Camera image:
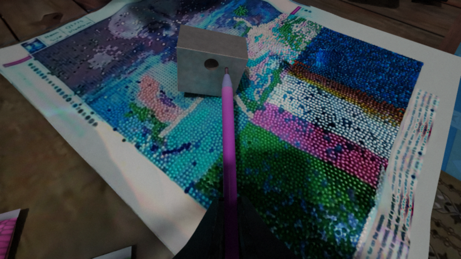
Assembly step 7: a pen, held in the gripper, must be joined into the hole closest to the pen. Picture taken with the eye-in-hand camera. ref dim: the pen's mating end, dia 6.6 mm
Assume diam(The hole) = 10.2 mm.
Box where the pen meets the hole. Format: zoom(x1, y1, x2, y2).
zoom(180, 30, 280, 130)
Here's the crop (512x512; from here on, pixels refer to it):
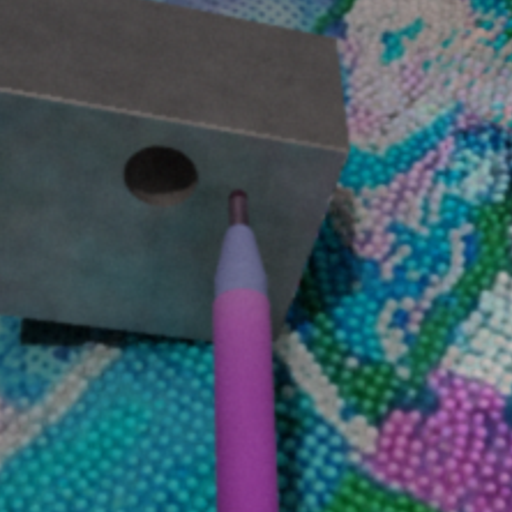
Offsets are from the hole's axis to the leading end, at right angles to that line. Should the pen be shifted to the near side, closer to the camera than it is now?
No
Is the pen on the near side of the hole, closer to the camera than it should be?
Yes
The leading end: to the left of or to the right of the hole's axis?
Right
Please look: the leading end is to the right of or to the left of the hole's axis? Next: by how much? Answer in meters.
0.0104 m right
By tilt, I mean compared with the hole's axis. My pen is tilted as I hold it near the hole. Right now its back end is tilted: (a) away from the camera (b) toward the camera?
a
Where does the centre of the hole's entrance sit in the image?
[160, 177]
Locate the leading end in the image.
[238, 194]
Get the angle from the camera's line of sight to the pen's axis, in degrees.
51.8
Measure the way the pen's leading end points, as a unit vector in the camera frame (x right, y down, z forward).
[-0.03, -0.95, 0.33]
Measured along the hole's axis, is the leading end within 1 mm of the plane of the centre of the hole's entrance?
No
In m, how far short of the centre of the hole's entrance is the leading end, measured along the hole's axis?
0.0071 m
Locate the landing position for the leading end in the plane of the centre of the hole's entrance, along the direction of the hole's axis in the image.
[236, 158]
